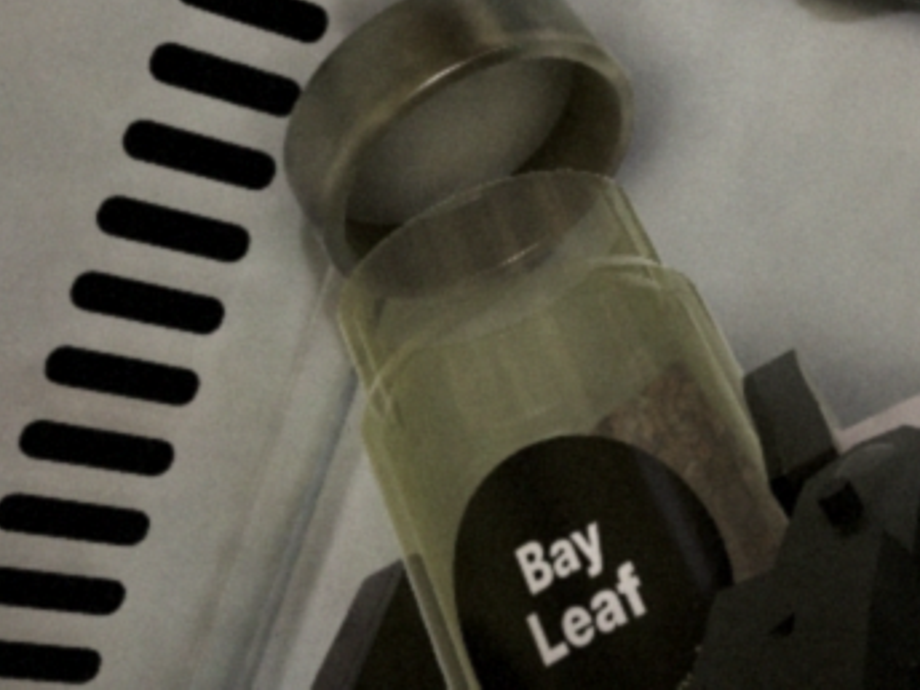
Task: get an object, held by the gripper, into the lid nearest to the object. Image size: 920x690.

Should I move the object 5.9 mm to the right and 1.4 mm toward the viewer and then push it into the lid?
Not yet. Swing the object's back end 8.4° to the right and 4.3° toward the viewer, pivoting on its leading end. Then make that move, and push it straight in.
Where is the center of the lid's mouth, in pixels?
(489, 180)
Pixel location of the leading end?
(489, 266)
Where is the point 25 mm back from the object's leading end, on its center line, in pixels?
(569, 447)
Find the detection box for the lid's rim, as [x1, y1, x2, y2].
[346, 59, 621, 290]
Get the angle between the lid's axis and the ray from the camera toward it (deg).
54.5
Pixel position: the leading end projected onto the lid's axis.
(526, 234)
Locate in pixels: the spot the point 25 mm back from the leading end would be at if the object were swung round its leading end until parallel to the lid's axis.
(593, 425)
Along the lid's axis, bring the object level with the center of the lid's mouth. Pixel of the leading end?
(453, 212)
